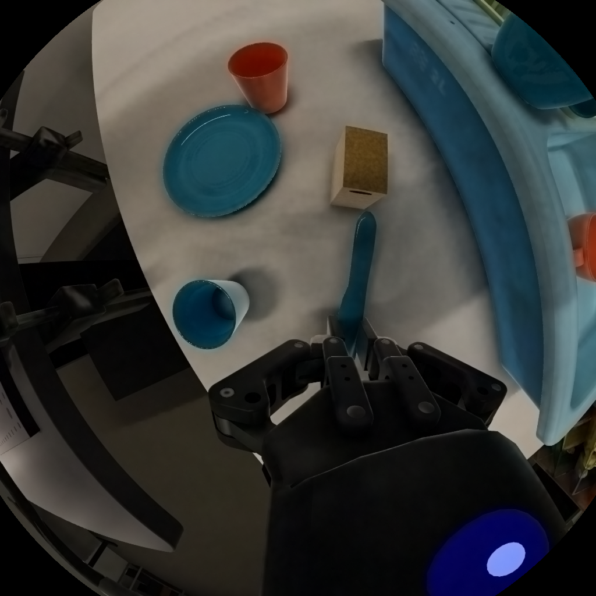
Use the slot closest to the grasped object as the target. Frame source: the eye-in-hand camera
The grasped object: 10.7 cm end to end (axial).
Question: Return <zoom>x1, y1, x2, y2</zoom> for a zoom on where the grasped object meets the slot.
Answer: <zoom>310, 170, 430, 290</zoom>
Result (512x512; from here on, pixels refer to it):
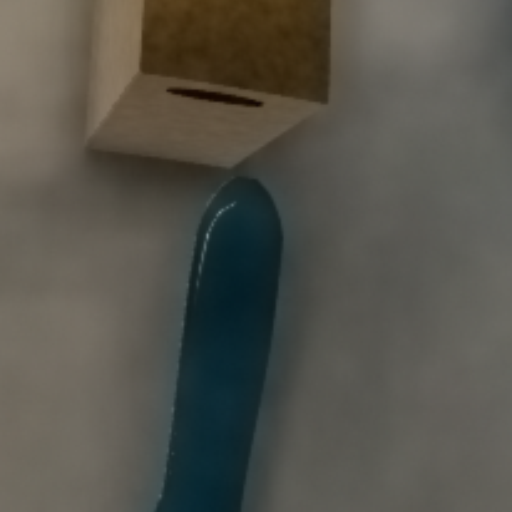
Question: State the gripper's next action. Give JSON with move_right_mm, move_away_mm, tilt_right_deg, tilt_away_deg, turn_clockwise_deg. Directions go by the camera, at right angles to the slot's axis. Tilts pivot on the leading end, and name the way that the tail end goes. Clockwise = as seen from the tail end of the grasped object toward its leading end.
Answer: {"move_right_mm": -4.9, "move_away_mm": -4.2, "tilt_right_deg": 3, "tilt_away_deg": -11, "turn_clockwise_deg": 0}
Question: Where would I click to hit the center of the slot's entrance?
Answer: [215, 97]
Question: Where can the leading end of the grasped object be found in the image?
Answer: [246, 177]
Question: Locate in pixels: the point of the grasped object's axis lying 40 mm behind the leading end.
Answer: [211, 452]
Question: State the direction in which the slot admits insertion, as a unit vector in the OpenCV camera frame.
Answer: [0.08, -0.99, -0.15]
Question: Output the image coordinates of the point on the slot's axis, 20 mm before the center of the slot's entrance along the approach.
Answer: [207, 236]
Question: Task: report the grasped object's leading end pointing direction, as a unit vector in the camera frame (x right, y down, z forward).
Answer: [0.08, -0.94, -0.33]
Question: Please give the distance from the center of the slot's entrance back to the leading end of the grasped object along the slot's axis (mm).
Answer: 10 mm
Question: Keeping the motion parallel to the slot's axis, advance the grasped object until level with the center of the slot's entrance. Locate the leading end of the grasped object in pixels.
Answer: [250, 108]
